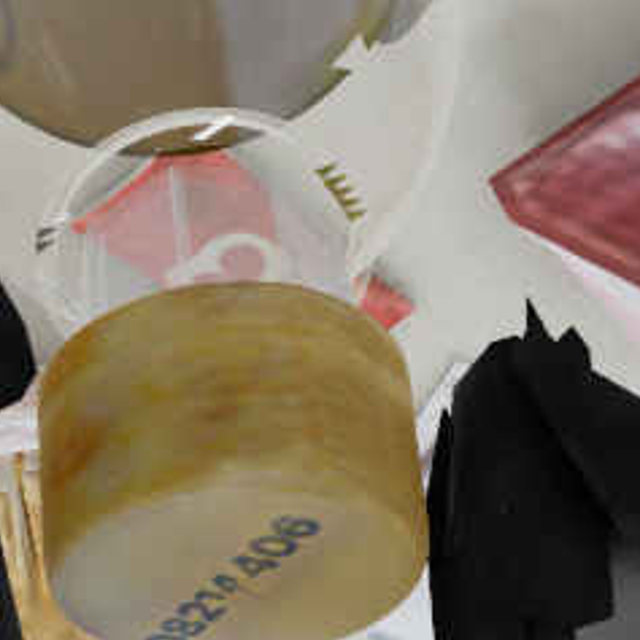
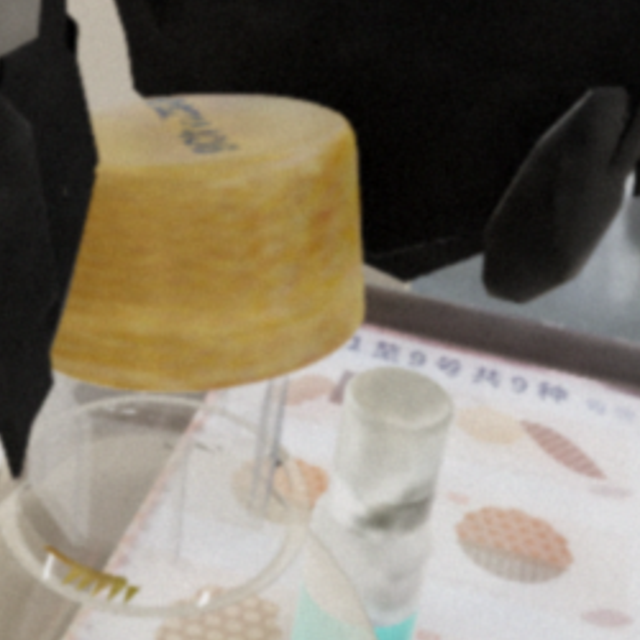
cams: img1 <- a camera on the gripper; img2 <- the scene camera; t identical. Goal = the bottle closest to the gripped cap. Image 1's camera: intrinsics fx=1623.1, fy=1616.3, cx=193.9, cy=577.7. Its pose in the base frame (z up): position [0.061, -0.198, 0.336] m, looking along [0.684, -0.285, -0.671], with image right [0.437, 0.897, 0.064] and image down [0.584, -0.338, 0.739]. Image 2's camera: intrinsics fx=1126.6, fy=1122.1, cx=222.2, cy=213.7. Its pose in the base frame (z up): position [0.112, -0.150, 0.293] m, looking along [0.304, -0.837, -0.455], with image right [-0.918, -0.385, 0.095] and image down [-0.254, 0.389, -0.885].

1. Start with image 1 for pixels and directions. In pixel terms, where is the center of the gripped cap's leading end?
(222, 395)
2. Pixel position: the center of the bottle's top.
(221, 375)
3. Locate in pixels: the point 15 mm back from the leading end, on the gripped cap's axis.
(237, 560)
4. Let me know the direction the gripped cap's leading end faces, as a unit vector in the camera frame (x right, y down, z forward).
[-0.06, -0.87, 0.48]
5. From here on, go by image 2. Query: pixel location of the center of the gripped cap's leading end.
(195, 319)
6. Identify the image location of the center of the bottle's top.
(164, 359)
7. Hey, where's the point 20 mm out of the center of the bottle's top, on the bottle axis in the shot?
(181, 159)
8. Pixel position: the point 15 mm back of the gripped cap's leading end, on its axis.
(182, 151)
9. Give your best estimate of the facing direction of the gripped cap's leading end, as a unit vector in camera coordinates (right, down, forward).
[0.06, 0.95, 0.30]
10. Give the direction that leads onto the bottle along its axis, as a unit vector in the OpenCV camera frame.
[-0.09, 0.89, 0.46]
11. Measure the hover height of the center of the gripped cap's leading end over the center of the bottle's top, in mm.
5.9 mm
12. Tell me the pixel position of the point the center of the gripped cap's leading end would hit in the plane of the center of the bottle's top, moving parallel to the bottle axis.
(189, 375)
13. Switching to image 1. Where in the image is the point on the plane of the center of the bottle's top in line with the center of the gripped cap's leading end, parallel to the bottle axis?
(217, 347)
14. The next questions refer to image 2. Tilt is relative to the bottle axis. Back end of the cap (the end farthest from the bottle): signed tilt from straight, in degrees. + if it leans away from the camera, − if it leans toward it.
10.0°
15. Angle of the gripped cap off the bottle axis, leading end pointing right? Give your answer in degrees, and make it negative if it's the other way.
+8.9
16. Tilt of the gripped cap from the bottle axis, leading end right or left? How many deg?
right, 8.9°
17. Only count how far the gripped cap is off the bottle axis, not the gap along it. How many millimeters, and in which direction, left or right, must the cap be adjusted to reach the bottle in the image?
2.3 mm, left
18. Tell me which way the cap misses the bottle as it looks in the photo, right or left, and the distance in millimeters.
Right, 2.3 millimeters
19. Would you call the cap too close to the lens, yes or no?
Yes
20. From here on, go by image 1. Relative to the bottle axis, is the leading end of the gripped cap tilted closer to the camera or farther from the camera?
closer
